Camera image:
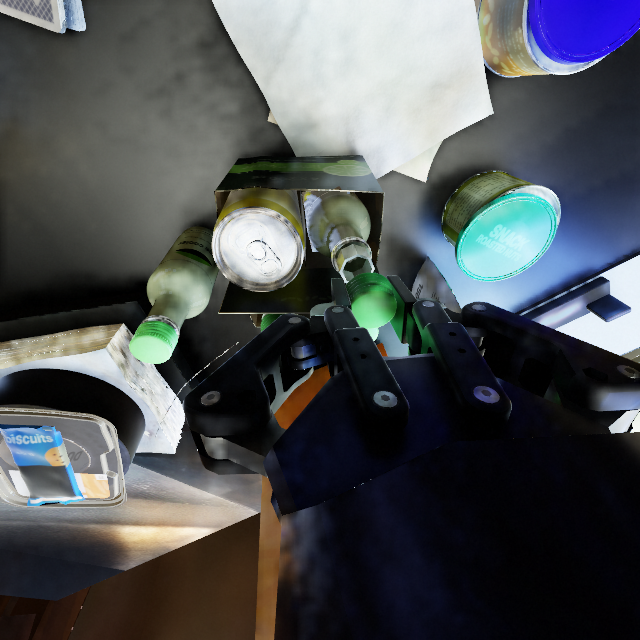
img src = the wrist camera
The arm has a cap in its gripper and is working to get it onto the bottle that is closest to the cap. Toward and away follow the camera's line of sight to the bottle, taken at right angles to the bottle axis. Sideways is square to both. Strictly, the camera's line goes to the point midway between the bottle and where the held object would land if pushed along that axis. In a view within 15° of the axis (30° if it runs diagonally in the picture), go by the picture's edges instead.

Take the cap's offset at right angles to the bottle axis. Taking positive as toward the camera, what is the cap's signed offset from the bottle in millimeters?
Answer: -2 mm
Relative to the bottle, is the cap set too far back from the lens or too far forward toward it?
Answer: Too far back from the lens, 2 mm.
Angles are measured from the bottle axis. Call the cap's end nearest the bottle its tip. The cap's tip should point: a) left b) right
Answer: a
